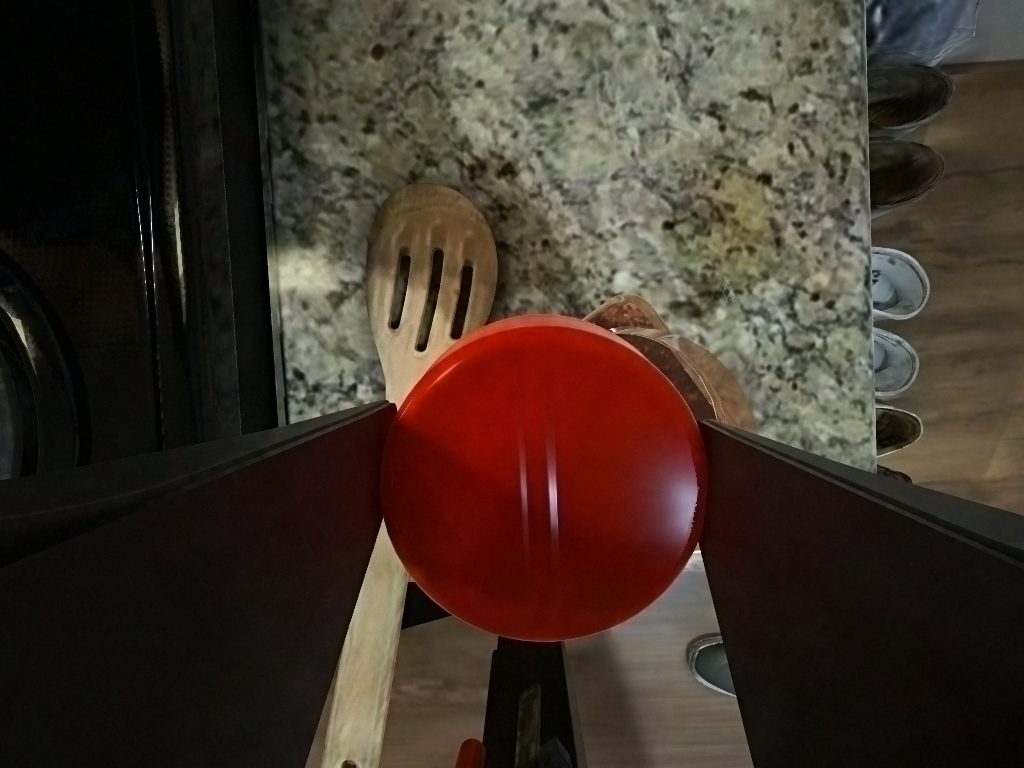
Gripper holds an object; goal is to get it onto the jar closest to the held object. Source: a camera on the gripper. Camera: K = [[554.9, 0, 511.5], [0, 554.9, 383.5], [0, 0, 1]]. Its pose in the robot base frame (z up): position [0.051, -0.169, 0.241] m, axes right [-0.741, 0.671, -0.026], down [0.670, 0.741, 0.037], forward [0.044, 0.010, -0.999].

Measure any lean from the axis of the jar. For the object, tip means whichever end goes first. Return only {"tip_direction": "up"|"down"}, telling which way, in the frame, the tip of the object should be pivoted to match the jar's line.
{"tip_direction": "down"}
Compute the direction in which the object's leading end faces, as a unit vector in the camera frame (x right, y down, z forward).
[0.02, -0.18, 0.98]
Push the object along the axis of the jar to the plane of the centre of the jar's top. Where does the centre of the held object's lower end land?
(539, 451)
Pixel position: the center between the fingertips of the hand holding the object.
(537, 427)
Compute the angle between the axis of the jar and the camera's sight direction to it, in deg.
14°
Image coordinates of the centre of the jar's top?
(638, 449)
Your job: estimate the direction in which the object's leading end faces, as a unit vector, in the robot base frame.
[-0.10, -0.11, -0.99]
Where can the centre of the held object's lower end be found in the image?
(540, 454)
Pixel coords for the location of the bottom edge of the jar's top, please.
(637, 569)
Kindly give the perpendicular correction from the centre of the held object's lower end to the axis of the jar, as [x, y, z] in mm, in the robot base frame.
[-15.8, 13.7, 0.0]
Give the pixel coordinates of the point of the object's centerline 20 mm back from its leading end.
(543, 491)
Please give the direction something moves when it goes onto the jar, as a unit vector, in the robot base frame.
[0.00, 0.00, -1.00]
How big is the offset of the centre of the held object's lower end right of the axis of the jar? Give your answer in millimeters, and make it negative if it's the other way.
-20.9
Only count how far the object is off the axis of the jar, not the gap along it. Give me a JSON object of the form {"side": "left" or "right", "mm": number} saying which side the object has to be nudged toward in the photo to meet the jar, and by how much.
{"side": "right", "mm": 20.9}
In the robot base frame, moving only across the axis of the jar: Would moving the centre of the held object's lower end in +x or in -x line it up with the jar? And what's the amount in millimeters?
-x, 15.8 mm
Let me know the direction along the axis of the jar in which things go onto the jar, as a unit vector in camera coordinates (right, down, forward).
[0.03, -0.04, 1.00]
